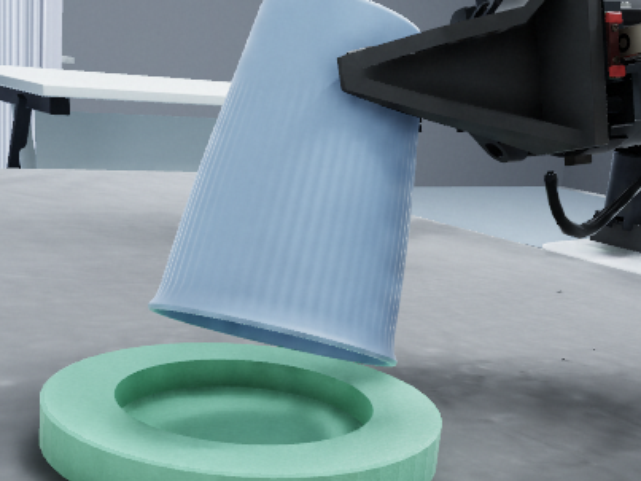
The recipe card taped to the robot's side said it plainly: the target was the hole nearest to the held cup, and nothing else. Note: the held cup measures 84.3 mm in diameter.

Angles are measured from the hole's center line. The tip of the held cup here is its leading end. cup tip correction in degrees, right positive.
8.2
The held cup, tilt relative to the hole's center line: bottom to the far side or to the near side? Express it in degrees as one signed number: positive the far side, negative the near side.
-18.6
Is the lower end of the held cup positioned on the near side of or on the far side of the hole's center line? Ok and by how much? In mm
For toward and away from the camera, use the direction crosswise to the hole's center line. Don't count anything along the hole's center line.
0.9 mm to the near side
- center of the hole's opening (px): (245, 397)
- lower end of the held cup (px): (272, 339)
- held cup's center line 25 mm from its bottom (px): (288, 266)
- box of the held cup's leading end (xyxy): [146, 309, 395, 367]
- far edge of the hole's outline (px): (249, 360)
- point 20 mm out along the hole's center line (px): (249, 340)
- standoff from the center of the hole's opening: 21.2 mm
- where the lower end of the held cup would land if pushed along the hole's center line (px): (267, 399)
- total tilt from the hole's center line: 20.2°
